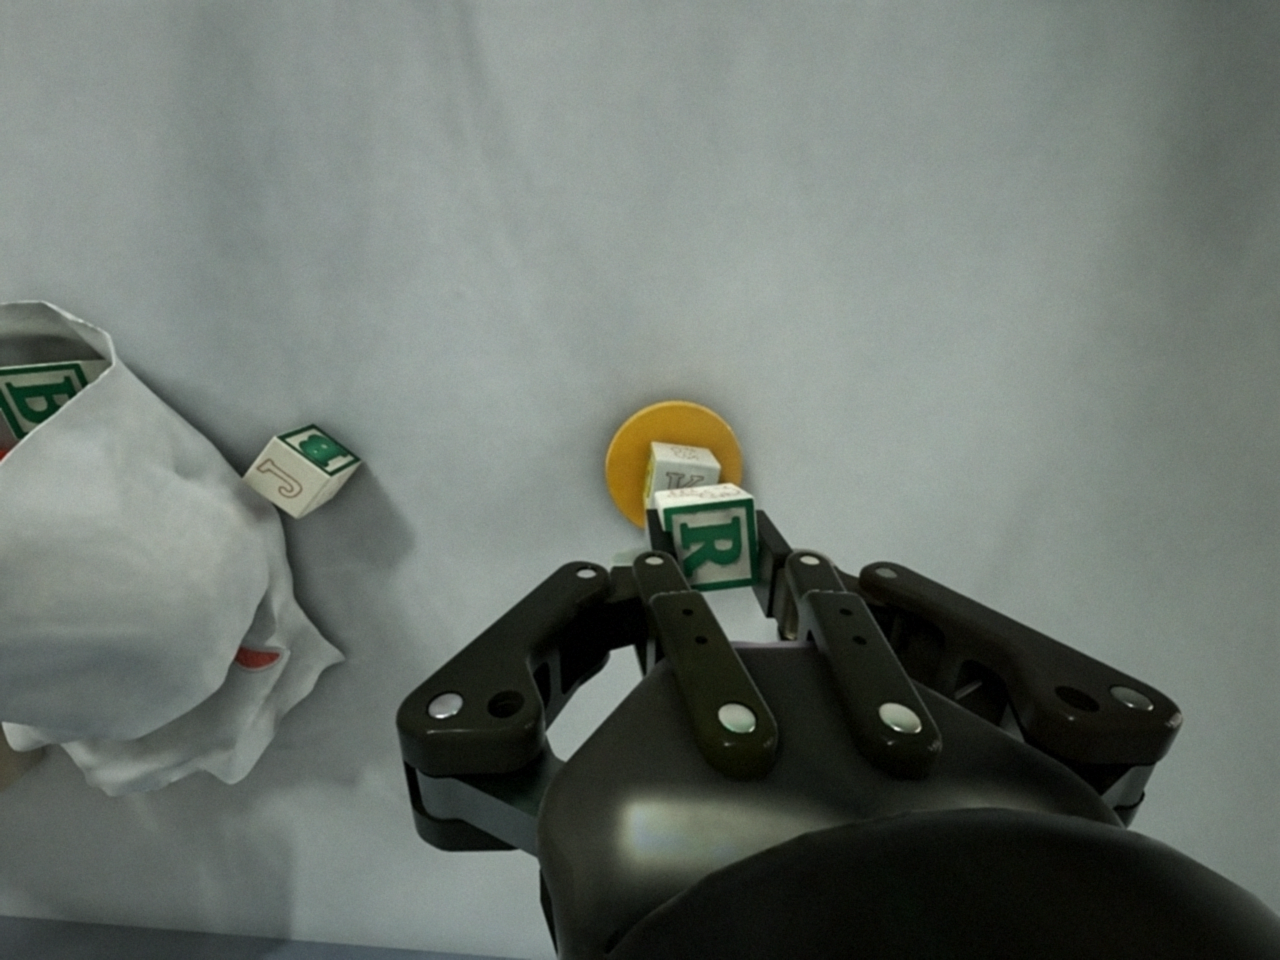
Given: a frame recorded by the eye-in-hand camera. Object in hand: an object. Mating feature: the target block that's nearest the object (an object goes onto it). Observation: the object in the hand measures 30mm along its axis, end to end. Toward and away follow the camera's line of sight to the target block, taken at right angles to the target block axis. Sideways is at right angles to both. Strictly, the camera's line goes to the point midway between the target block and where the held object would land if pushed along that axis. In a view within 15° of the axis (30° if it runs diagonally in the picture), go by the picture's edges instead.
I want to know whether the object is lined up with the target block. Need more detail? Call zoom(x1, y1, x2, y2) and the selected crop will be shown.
zoom(610, 440, 800, 630)
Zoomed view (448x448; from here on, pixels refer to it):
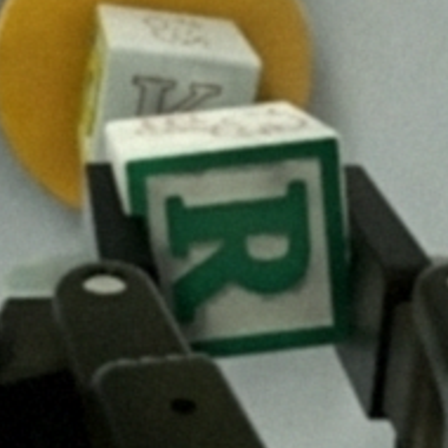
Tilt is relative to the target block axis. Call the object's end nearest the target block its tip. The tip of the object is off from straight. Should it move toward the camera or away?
toward
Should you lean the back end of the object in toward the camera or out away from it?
away
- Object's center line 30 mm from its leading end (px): (240, 251)
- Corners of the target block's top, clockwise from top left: (107, 41), (264, 61), (234, 205), (83, 188)
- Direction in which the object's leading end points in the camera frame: [-0.04, -0.13, 0.99]
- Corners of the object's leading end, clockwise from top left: (103, 121), (288, 100), (303, 279), (122, 301)
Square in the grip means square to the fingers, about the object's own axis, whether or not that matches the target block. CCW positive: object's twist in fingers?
+7°
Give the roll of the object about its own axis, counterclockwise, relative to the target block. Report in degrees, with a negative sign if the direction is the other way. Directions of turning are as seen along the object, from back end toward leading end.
14
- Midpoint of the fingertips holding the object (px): (216, 224)
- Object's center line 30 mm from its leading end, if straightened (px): (239, 293)
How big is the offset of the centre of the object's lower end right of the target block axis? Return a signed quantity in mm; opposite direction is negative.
0.4
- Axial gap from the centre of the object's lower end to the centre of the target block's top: 35.5 mm
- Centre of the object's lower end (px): (204, 201)
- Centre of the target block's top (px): (172, 126)
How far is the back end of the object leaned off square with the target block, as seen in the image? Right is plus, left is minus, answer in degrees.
4°
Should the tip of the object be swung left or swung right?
It should be swung right.
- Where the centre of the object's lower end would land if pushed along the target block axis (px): (174, 125)
